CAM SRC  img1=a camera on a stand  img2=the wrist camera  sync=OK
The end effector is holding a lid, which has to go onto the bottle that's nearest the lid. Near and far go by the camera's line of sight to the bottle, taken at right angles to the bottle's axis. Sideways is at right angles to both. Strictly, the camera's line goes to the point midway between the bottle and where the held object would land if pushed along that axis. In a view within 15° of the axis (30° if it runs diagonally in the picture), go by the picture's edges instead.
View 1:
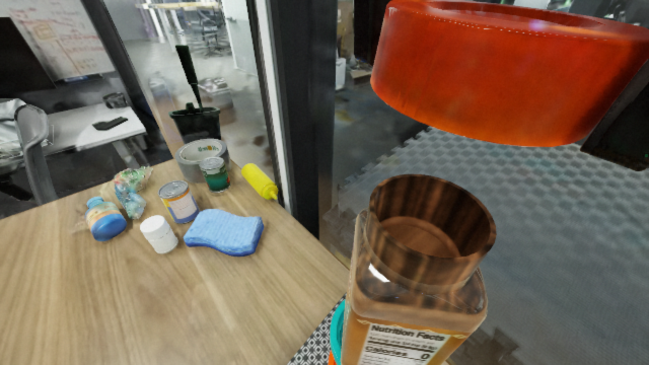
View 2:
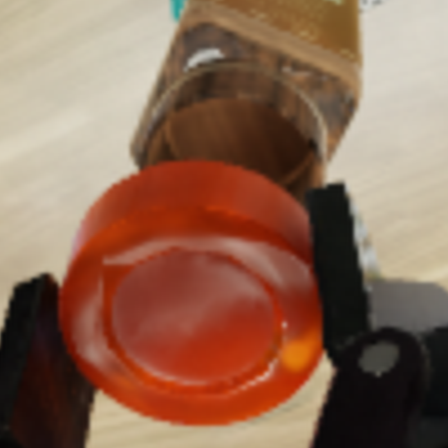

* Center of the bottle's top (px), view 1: [429, 210]
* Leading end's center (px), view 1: [467, 93]
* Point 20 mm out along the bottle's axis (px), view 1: [450, 156]
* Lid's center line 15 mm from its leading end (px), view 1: [503, 13]
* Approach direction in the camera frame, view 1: [0.00, 0.77, 0.63]
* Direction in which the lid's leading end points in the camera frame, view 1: [-0.06, 0.75, 0.66]
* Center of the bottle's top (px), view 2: [232, 175]
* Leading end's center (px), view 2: [199, 275]
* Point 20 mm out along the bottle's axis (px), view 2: [221, 228]
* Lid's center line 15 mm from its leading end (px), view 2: [193, 325]
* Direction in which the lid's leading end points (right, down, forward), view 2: [0.12, -0.56, 0.82]
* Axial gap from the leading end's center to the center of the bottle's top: 35.6 mm
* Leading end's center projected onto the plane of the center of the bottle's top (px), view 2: [221, 174]
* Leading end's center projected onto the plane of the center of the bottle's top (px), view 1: [425, 205]

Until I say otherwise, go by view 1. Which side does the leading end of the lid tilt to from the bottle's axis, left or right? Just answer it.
Left

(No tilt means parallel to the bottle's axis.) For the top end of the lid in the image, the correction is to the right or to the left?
left

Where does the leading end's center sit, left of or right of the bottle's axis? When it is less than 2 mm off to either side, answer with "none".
none

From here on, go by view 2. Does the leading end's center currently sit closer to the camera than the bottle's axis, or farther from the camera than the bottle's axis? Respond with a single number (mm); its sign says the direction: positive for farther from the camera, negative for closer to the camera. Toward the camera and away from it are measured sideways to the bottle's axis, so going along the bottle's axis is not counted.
+0.3

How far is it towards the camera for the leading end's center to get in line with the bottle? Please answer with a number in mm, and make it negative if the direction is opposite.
+0.3
